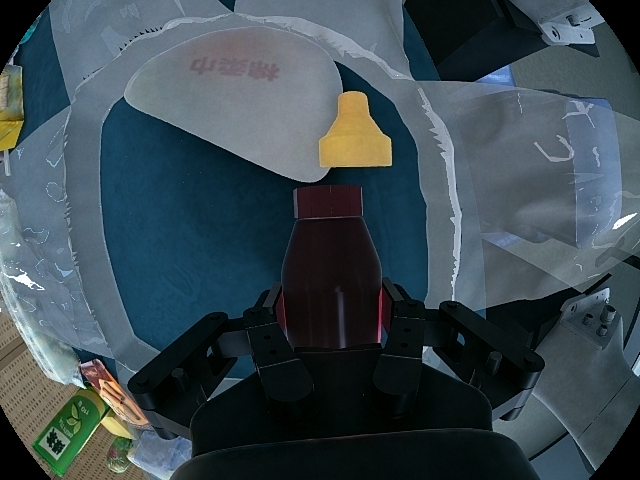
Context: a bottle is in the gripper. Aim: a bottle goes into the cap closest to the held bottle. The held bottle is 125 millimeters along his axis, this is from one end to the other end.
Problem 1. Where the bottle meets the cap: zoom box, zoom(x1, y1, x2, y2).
zoom(200, 140, 460, 400)
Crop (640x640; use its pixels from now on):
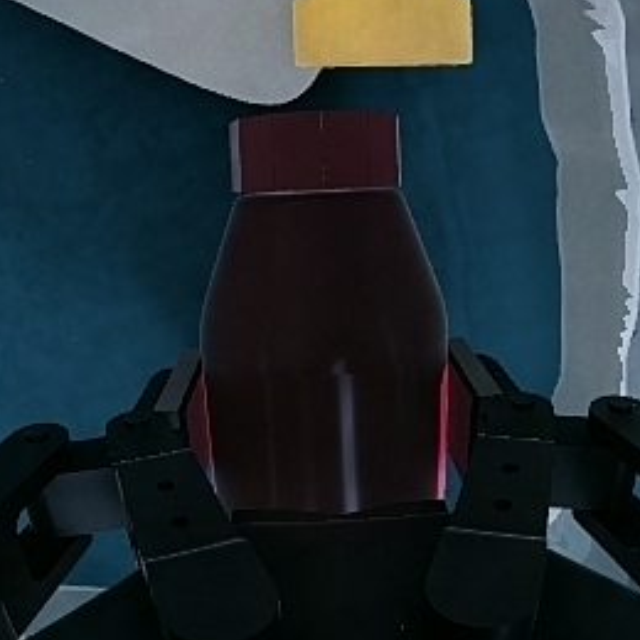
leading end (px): (314, 119)
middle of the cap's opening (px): (383, 64)
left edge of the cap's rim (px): (304, 66)
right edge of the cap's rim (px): (462, 63)
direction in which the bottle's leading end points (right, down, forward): [-0.05, -0.99, -0.11]
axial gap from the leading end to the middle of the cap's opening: 12.1 mm
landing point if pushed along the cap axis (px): (312, 64)

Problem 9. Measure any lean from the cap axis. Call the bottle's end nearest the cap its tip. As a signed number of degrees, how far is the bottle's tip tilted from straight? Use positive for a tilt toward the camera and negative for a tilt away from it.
-9°

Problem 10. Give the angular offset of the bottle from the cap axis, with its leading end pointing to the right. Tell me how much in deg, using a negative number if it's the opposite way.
-1

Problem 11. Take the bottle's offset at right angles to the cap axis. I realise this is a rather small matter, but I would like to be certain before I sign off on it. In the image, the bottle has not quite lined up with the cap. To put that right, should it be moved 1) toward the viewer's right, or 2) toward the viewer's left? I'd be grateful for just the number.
1
